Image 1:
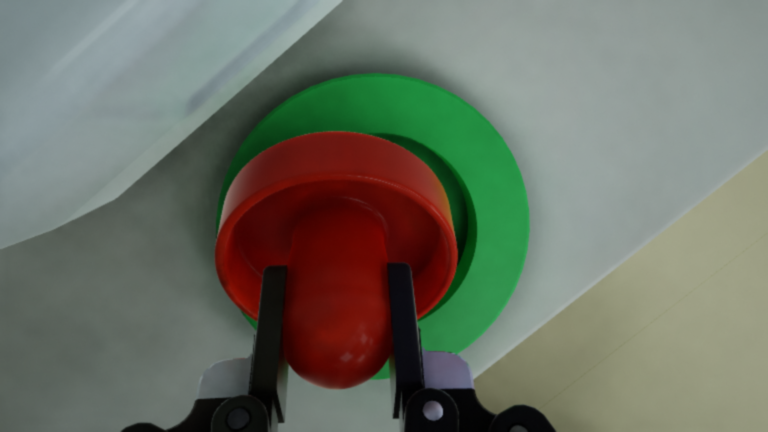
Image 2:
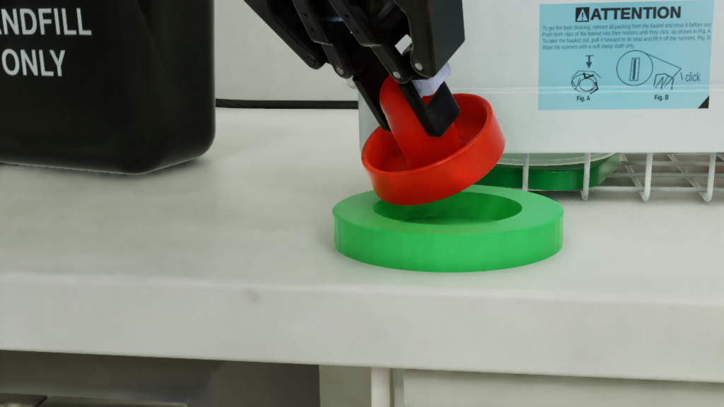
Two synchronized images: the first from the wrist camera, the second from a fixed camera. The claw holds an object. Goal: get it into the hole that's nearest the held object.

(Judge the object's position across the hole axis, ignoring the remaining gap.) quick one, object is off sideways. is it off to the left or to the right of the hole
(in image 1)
to the left
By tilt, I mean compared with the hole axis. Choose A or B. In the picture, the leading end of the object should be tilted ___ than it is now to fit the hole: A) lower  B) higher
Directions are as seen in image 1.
A
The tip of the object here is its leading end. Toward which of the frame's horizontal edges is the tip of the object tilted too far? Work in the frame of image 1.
Toward the top edge
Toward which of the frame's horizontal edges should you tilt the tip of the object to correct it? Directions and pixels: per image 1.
Toward the bottom edge
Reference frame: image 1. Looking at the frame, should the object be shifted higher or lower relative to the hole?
Lower
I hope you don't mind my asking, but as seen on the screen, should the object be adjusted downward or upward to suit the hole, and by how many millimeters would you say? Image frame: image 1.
Downward, 8.7 mm
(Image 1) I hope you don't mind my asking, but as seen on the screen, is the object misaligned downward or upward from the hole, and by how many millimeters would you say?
Upward, 8.7 mm
